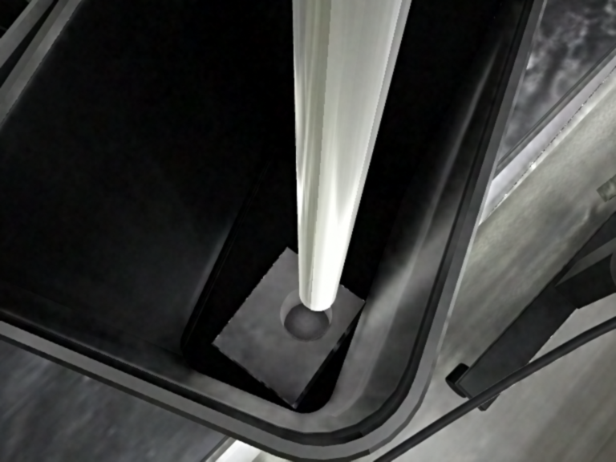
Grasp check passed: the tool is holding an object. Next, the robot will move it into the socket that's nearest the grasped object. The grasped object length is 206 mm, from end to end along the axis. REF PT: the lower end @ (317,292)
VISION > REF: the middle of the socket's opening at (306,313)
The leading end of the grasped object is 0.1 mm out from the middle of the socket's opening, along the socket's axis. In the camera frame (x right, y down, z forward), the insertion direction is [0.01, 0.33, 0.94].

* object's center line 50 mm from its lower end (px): (324,230)
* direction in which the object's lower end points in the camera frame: [-0.01, 0.34, 0.94]
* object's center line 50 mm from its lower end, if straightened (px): (320,232)
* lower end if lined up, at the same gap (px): (306,313)
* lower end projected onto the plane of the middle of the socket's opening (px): (317,292)

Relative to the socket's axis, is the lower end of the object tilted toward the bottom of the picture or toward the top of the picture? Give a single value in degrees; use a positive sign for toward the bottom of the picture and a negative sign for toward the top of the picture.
0

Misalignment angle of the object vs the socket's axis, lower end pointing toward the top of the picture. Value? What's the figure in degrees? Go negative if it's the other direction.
0

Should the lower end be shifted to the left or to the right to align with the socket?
left

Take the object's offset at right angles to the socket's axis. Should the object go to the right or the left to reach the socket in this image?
The left

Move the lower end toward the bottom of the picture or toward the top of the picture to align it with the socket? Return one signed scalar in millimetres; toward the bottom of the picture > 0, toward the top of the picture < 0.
5.7

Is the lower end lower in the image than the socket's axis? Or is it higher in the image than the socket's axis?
higher

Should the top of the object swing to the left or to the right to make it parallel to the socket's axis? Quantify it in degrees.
left, 1 deg
